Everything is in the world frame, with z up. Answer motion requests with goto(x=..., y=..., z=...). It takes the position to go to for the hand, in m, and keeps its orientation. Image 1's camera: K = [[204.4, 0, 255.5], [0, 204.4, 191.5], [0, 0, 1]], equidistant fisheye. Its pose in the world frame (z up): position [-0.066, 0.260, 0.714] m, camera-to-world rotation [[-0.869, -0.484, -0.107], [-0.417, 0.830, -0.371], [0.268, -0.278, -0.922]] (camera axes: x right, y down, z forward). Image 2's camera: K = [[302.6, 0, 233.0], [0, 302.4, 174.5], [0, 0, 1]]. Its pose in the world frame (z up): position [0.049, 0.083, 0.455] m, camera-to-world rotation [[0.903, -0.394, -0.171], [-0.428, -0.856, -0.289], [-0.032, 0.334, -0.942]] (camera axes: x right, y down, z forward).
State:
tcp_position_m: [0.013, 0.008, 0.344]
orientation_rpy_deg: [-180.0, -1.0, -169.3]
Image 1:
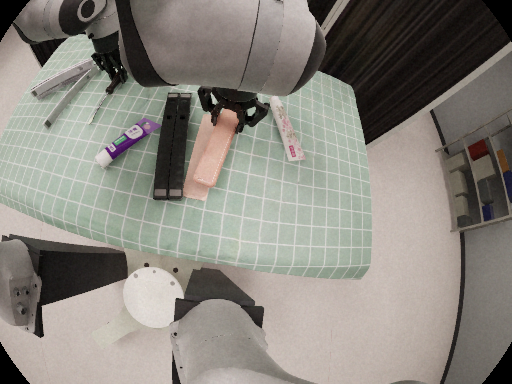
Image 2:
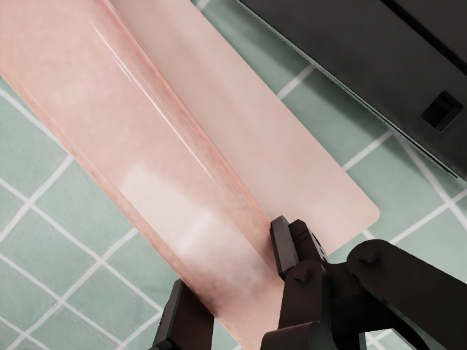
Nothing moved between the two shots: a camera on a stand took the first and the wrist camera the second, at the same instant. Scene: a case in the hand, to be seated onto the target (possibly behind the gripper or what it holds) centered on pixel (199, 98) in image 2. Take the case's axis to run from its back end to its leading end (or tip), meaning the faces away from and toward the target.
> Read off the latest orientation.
[-180.0, -1.0, -169.3]
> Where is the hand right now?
[0.013, 0.008, 0.344]
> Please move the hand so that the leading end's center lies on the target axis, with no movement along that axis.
goto(x=0.034, y=0.035, z=0.344)
